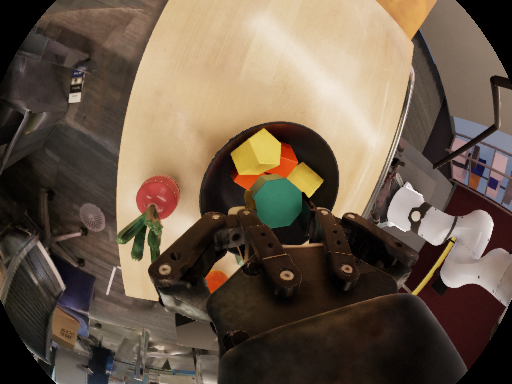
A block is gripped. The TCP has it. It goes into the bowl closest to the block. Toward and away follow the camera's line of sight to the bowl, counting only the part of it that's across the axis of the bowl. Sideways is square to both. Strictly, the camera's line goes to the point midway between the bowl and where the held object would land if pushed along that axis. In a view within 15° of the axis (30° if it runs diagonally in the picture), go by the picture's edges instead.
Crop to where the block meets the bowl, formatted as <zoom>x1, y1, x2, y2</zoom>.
<zoom>50, 50, 350, 350</zoom>
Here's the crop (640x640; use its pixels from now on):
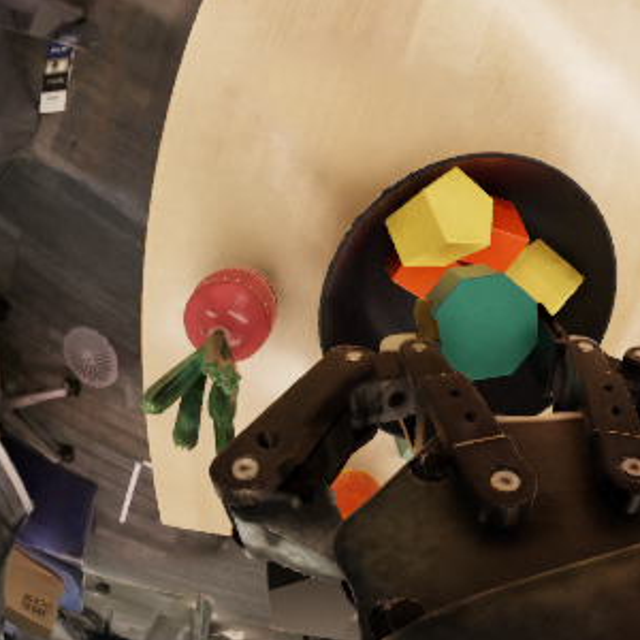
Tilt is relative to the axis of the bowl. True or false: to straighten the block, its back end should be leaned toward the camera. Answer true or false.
false
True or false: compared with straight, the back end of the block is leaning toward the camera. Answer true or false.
true
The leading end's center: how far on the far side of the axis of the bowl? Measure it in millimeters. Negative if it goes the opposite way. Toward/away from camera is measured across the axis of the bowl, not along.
-27
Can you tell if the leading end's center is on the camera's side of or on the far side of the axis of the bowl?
camera's side
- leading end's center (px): (469, 308)
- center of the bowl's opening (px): (487, 321)
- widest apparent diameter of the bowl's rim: 312 px
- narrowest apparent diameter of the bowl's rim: 262 px
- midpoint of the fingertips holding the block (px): (476, 323)
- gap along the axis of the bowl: 21 mm
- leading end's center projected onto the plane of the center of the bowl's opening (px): (453, 290)
